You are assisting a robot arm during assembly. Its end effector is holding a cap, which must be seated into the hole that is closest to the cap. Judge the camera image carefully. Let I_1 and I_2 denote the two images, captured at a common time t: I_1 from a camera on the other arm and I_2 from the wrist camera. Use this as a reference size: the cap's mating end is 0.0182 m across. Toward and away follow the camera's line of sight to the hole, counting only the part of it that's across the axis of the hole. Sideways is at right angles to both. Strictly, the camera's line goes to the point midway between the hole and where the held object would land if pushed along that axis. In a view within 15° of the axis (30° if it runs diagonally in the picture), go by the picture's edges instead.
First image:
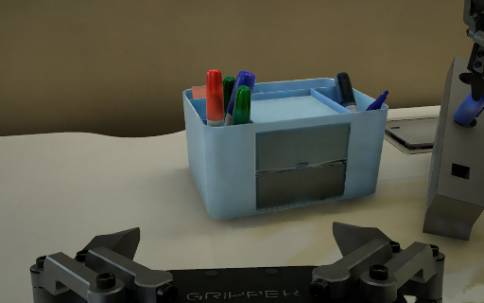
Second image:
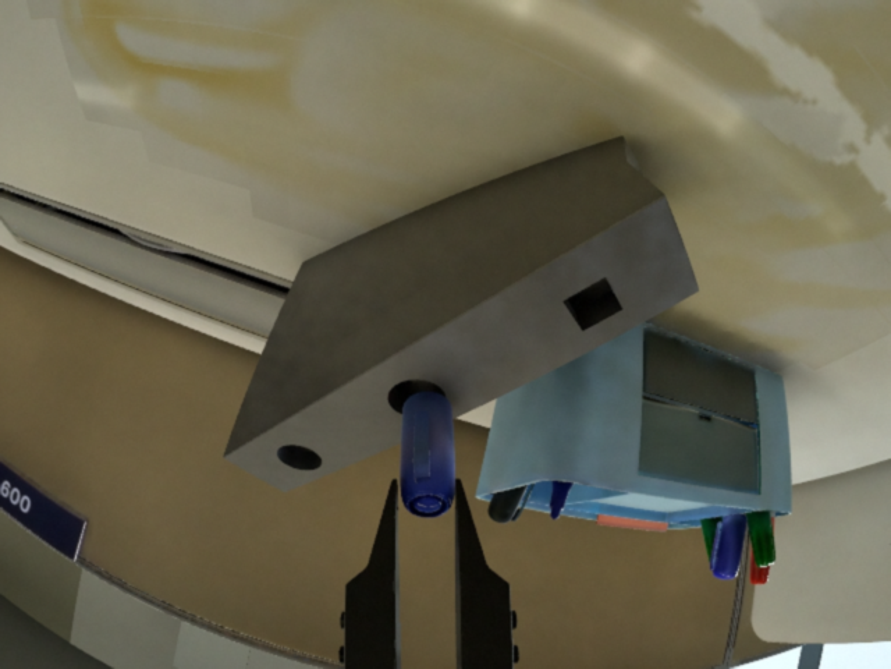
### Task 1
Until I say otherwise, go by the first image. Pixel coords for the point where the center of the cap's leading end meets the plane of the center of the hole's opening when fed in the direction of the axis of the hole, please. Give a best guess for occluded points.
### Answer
(460, 120)

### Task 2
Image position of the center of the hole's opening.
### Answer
(465, 120)

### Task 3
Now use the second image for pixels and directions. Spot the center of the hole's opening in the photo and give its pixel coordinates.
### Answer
(417, 399)

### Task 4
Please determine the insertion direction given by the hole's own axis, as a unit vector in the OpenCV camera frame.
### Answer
[-0.02, -0.65, 0.76]

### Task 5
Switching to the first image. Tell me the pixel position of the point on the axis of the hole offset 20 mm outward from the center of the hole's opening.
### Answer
(472, 105)

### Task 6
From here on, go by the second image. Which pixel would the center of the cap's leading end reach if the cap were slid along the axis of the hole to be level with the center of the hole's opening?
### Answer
(427, 403)

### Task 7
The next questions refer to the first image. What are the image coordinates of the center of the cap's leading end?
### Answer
(461, 118)

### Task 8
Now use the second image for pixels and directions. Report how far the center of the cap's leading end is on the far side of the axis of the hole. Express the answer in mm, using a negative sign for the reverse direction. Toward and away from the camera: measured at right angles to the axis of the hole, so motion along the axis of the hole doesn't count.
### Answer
2.0

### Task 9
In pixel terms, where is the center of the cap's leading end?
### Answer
(427, 409)

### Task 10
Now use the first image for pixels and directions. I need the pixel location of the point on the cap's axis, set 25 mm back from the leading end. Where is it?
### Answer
(474, 102)

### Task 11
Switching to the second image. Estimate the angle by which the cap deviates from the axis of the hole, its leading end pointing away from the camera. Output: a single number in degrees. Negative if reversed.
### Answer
9.7

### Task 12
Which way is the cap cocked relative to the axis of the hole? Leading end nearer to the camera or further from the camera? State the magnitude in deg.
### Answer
Further, 9.7°

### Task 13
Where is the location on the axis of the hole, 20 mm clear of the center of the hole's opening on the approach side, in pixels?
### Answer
(415, 444)

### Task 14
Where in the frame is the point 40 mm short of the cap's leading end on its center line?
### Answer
(427, 496)

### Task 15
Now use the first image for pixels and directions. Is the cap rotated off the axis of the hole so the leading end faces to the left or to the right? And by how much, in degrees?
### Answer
Left, 8.5°

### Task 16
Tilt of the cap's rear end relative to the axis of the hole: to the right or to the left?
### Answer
Right
